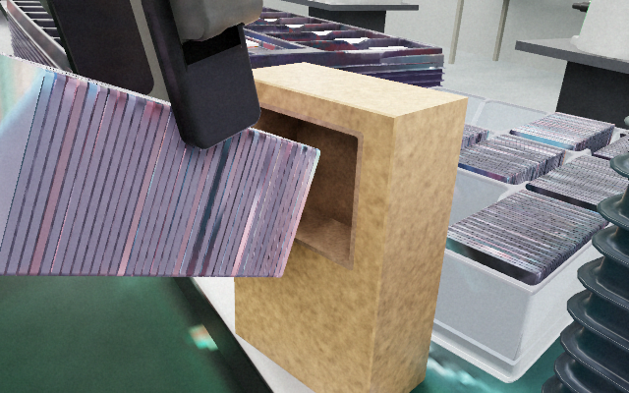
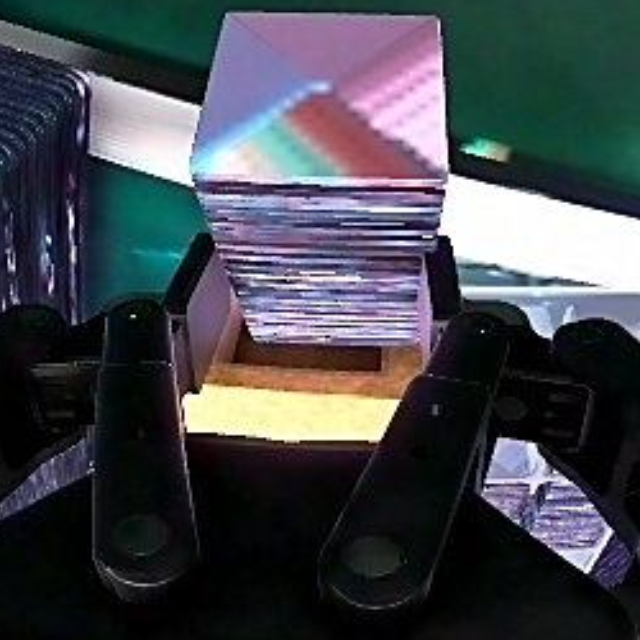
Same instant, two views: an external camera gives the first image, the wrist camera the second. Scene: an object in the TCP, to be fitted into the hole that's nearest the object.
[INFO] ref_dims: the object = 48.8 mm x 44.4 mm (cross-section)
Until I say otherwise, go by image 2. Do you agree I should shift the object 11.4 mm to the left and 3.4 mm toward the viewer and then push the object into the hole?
Not yet. Swing the object's tail end 2.3° to the right and 22.6° away from the viewer, pivoting on its leading end. Then make that move, and push it straight in.
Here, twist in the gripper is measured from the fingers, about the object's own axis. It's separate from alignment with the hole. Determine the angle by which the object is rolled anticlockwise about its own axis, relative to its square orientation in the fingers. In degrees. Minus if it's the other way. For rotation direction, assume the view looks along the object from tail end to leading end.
-0.4
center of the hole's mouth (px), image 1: [299, 182]
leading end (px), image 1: [253, 193]
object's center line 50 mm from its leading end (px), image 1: [127, 172]
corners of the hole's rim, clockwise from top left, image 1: [254, 105], [358, 137], [348, 264], [254, 216]
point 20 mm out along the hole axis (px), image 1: [256, 196]
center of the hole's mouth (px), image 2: [303, 314]
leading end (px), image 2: [338, 277]
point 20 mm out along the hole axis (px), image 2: [300, 266]
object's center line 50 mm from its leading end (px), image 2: [331, 190]
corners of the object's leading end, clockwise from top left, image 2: [266, 213], [416, 218], [418, 346], [252, 340]
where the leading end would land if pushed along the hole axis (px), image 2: [338, 306]
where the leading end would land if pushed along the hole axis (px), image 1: [278, 185]
